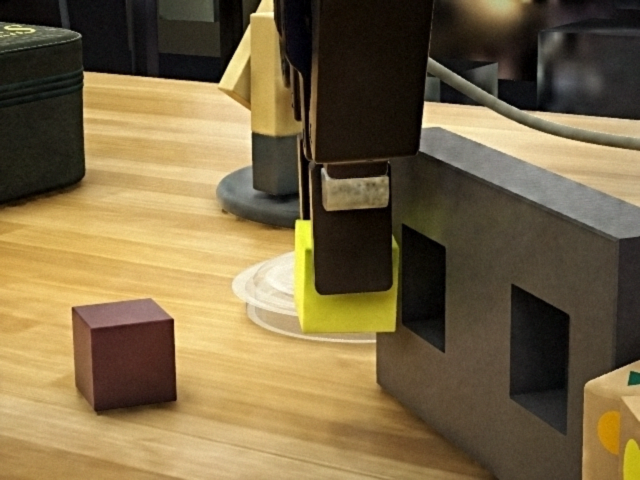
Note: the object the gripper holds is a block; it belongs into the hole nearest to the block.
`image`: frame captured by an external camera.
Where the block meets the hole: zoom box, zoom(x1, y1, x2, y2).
zoom(200, 130, 520, 450)
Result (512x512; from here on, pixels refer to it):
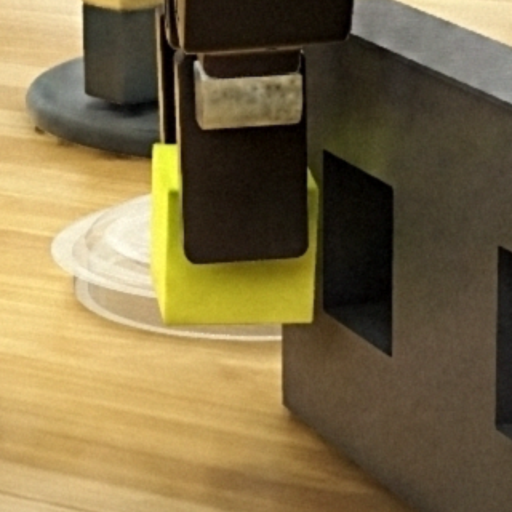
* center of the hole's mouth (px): (356, 251)
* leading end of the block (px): (305, 230)
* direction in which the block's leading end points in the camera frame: [0.99, -0.01, 0.12]
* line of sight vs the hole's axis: 66.9°
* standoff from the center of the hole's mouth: 4.6 mm
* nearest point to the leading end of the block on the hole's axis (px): (332, 254)
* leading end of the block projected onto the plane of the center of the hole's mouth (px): (328, 228)
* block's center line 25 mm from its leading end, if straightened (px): (174, 245)
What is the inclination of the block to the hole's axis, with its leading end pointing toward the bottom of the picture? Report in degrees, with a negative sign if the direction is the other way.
5.5
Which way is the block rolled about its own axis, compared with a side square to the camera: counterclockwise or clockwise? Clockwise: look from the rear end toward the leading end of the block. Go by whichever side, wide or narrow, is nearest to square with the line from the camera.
clockwise
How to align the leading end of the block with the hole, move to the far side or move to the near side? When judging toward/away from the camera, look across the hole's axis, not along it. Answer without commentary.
near side
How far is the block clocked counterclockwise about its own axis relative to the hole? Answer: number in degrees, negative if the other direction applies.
-5.9
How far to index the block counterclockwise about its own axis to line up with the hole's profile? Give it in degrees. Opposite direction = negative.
5.9
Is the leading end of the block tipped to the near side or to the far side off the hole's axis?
near side
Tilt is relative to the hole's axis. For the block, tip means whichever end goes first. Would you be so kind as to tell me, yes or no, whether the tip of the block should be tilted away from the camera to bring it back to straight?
Yes
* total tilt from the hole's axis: 13.9°
